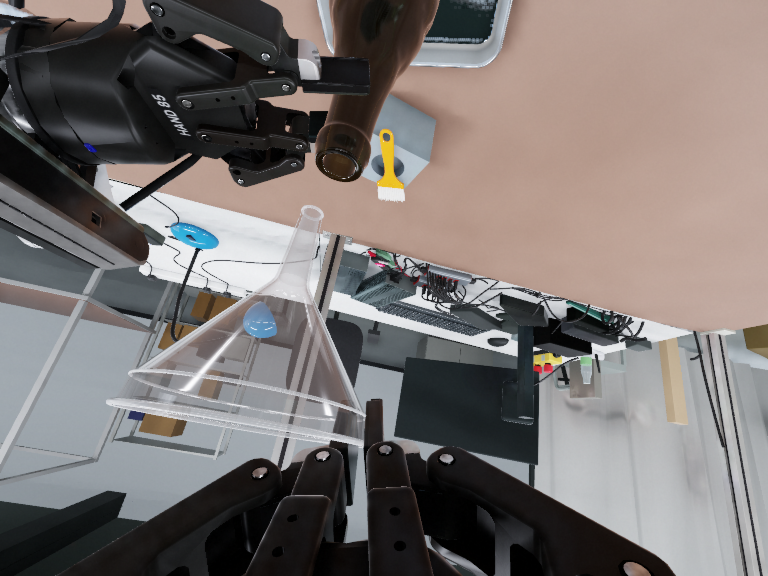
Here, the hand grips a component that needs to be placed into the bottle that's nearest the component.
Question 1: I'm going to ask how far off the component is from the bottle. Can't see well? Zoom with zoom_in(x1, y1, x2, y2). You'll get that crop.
zoom_in(230, 60, 440, 270)
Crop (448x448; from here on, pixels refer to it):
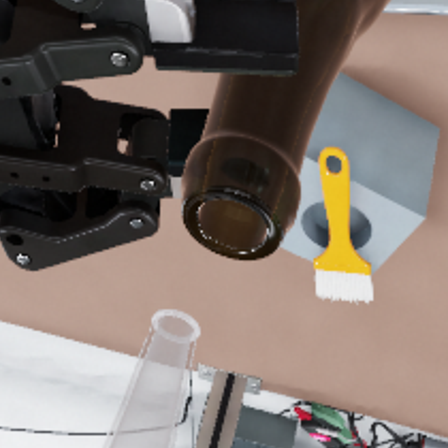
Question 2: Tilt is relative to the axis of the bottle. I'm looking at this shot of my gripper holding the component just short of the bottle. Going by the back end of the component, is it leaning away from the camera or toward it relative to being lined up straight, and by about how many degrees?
Toward the camera, 5.4°
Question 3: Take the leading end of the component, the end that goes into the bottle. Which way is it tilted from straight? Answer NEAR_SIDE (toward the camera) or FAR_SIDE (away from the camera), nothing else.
FAR_SIDE
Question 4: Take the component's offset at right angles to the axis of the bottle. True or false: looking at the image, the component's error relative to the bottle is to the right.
False
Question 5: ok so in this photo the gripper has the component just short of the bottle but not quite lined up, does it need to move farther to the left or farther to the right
farther to the right
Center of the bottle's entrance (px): (231, 227)
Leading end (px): (176, 323)
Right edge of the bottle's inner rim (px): (266, 240)
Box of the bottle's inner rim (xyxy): [195, 200, 267, 251]
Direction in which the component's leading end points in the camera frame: [0.15, -0.89, 0.44]
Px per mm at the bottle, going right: 3.7
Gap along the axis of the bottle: 0.0344 m
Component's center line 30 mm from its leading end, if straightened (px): (145, 427)
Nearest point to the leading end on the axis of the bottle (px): (202, 332)
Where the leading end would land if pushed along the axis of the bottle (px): (208, 218)
